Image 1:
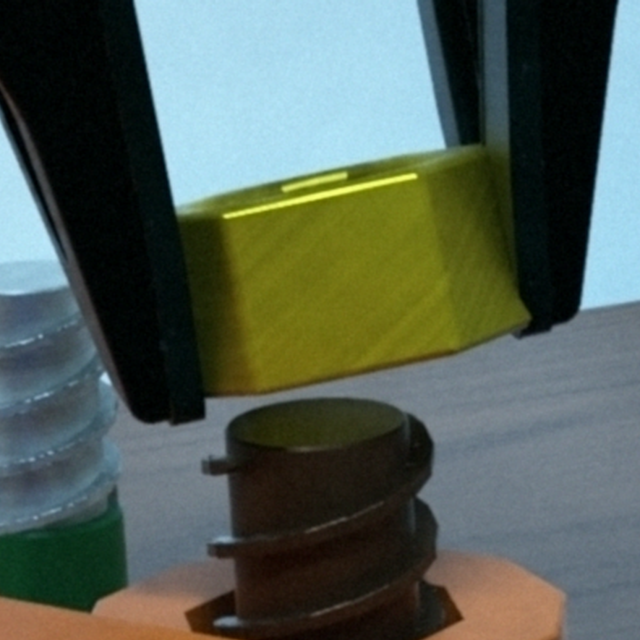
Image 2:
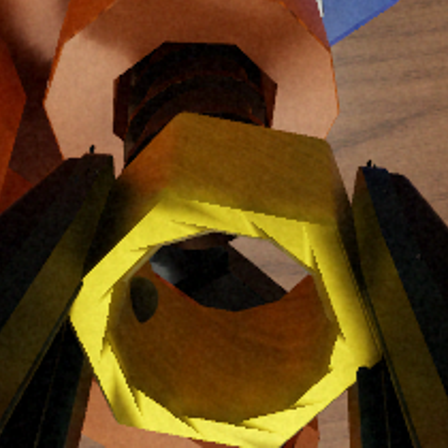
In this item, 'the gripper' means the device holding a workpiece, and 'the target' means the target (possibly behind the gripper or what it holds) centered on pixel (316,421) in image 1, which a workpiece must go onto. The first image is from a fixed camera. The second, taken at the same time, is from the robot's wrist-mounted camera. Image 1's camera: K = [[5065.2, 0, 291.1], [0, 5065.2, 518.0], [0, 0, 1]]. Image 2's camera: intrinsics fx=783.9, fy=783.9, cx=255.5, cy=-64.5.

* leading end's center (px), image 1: (353, 361)
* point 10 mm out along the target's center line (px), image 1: (309, 309)
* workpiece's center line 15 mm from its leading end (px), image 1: (318, 191)
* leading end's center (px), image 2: (230, 230)
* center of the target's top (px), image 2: (198, 206)
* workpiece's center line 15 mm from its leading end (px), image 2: (222, 323)
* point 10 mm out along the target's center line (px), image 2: (199, 273)
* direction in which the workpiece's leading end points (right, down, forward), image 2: [0.02, -0.27, 0.96]
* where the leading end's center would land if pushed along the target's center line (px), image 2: (228, 200)
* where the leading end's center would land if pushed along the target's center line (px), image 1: (356, 413)

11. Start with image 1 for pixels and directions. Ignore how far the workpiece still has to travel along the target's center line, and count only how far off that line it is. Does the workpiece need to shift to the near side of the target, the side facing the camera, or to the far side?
near

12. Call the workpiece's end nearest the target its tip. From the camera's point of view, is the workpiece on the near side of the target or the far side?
The far side.

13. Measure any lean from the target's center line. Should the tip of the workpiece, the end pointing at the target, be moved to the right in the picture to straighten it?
No

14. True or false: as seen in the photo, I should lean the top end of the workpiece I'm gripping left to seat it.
False

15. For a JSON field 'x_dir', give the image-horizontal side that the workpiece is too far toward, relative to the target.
right

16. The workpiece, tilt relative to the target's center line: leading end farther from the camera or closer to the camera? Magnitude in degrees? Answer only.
closer, 10.3 degrees
